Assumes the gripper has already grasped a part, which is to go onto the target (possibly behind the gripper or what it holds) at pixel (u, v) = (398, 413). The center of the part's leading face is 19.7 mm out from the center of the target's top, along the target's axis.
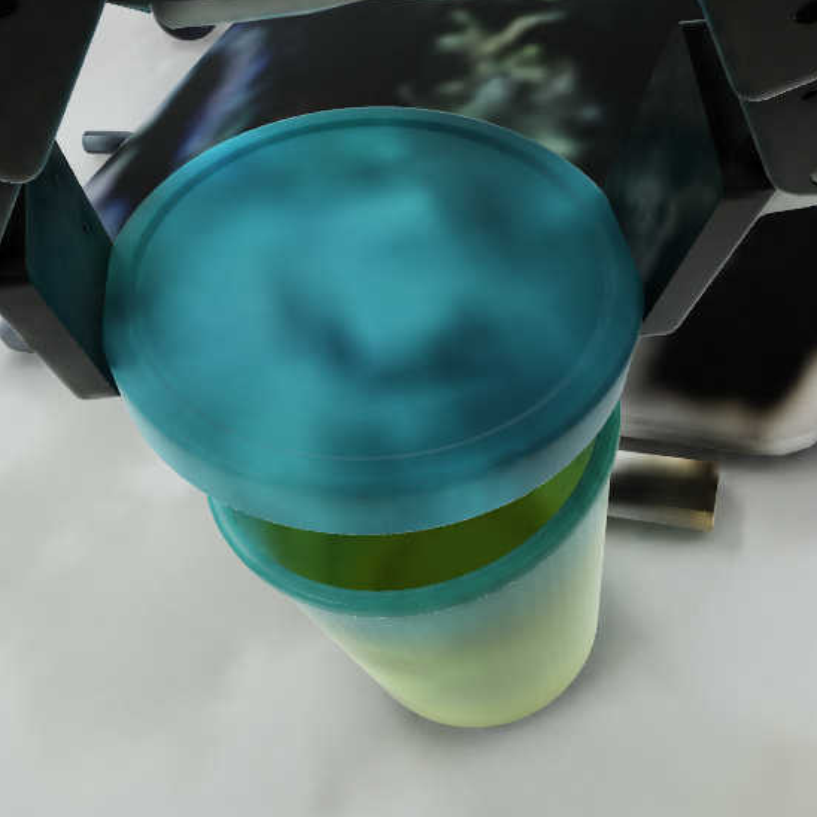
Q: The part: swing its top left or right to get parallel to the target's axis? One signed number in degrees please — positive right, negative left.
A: -12
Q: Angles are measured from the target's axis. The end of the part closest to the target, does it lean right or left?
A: It leans left.
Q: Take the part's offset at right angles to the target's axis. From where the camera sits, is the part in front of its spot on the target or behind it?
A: behind
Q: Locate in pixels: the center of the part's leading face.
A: [369, 315]
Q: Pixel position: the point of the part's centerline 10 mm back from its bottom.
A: [366, 262]
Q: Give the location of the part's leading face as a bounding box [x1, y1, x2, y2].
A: [115, 156, 630, 536]
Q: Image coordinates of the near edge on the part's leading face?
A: [447, 527]
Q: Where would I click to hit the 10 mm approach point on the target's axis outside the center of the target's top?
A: [383, 373]
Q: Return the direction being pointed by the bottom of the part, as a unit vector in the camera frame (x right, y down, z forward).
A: [0.06, 0.59, 0.80]
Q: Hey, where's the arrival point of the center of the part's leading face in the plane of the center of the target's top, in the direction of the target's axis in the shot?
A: [400, 399]
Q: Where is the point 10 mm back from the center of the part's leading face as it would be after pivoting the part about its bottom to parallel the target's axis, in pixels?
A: [350, 264]
